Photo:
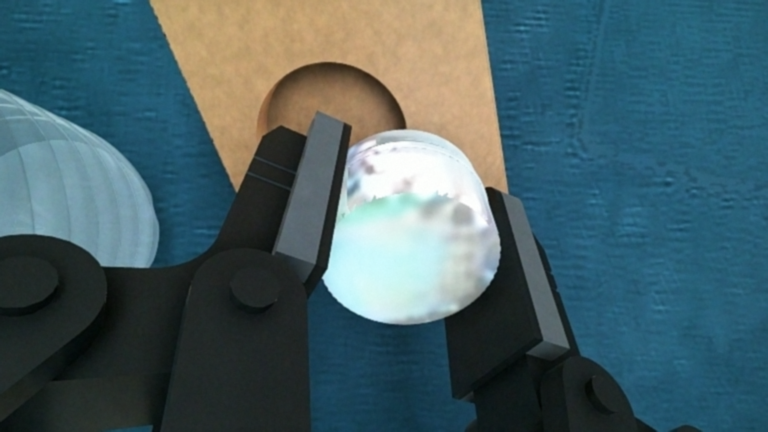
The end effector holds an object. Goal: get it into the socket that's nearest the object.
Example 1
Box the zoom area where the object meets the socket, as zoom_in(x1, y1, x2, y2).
zoom_in(200, 0, 600, 400)
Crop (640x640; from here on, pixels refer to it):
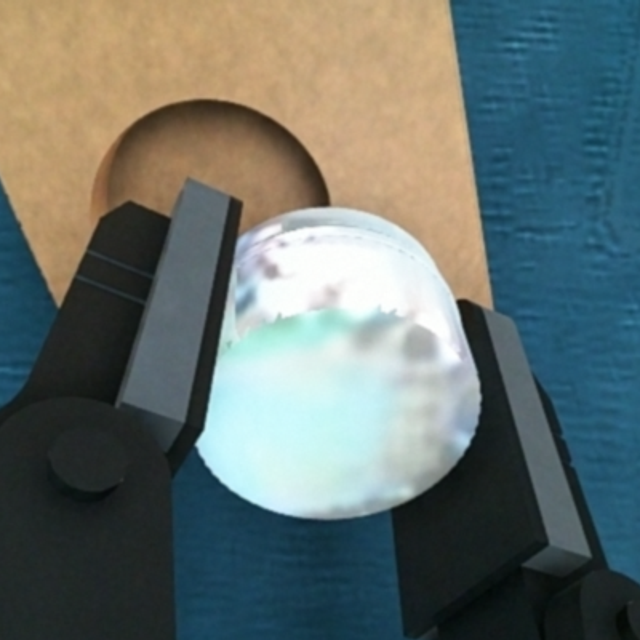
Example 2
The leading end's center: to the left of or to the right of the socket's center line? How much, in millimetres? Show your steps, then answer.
Leading end at (323, 320), socket at (212, 228)
Gap along the axis ≈ 26.1 mm
Pushed straight in, it lands at (315, 252)
Its miss has a component of 104.3 px right
Scale that way ≈ 6.34 px/mm
Offset = 104.3 / 6.34 = 16.5 mm
Answer: right, 16.5 mm
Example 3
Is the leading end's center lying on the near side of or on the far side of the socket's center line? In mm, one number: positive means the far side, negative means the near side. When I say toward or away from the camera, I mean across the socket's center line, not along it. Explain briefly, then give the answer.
Leading end at (323, 320), socket at (212, 228)
Gap along the axis ≈ 26.1 mm
Pushed straight in, it lands at (315, 252)
Its miss has a component of 14.9 px to the far side
Scale that way ≈ 6.08 px/mm
Offset = 14.9 / 6.08 = 2.5 mm
Answer: 2.5
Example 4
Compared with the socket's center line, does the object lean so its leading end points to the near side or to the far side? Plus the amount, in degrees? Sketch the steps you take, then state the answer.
Leading end at (323, 320)
10 mm back along its center line: (329, 370)
If it were straight, that would be at (327, 357)
The difference has a component of 13.1 px to the far side
At about 7.76 px/mm, that's 13.1 / 7.76 = 1.7 mm
Its rear end leans asin(1.7 / 10) = 10° that way, so its leading end points to the near side
Answer: near side, 10°
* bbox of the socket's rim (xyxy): [90, 99, 333, 338]
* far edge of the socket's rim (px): (207, 337)
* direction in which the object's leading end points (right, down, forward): [-0.04, -0.60, 0.80]
